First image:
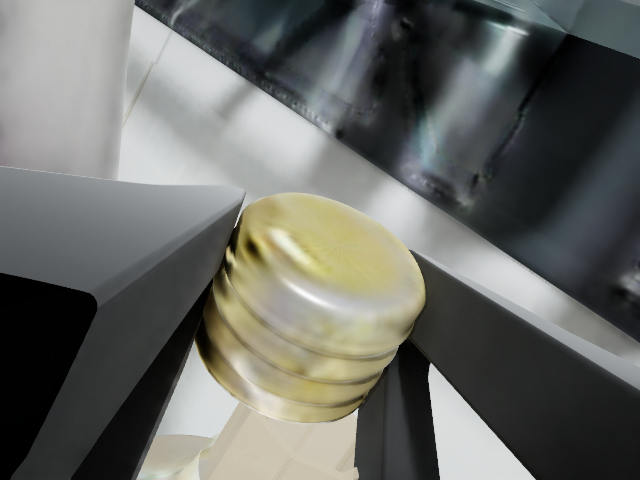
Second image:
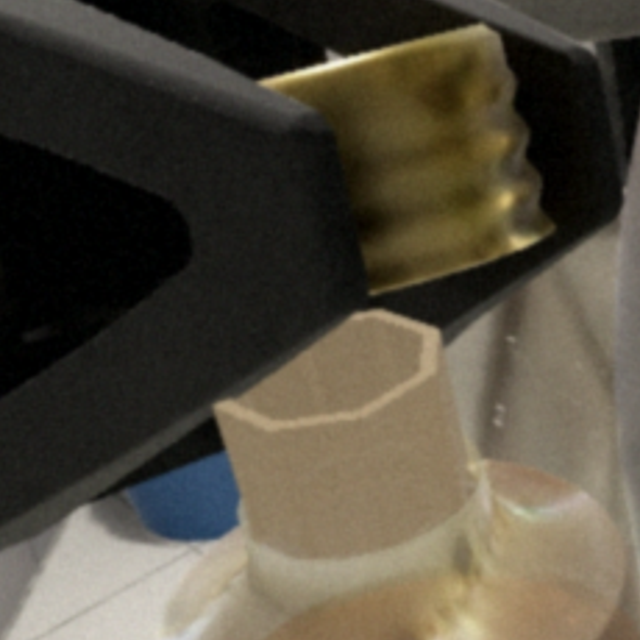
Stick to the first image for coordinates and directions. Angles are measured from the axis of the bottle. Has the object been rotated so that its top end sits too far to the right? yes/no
no
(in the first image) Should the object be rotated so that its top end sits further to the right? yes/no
yes
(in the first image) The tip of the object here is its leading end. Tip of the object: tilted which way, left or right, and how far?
2.7° to the right
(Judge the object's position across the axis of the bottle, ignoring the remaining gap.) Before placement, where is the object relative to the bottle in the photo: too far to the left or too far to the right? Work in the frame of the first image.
It's too far to the left.
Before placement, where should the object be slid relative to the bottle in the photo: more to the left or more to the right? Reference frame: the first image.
It should be slid more to the right.
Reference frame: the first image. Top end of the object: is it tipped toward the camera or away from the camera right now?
toward
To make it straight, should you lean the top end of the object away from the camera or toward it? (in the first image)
away
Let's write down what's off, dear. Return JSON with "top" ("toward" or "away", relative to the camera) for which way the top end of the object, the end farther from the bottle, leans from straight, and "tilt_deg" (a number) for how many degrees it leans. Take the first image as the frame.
{"top": "toward", "tilt_deg": 17.5}
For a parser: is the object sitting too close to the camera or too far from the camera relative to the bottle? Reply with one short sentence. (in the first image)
It is too far from the camera.
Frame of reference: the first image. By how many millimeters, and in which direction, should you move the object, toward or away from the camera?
0.6 mm toward the camera
